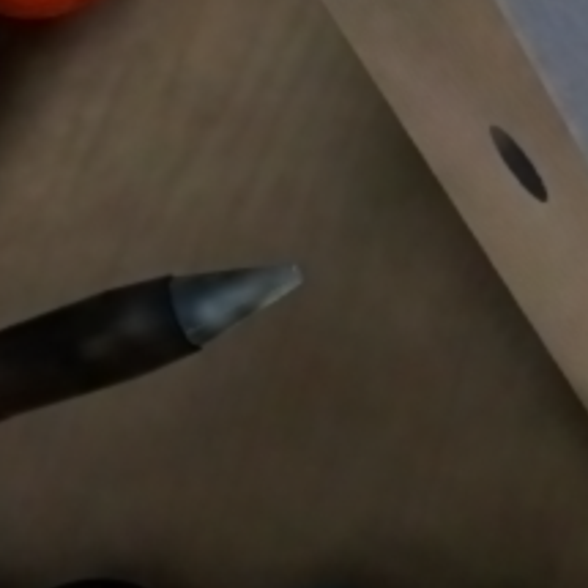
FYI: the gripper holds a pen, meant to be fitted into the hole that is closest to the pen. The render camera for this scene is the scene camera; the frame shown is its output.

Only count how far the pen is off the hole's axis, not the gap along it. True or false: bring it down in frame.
True
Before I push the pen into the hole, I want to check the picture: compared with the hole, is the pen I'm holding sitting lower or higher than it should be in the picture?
higher
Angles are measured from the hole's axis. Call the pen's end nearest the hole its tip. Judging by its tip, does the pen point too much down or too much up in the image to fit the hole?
down
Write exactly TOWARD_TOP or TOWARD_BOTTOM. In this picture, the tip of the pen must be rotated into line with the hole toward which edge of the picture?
TOWARD_TOP
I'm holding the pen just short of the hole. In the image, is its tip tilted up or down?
Down
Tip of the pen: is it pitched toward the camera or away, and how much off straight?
Toward, 14°
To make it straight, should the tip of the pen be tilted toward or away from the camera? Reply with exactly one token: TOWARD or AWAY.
AWAY
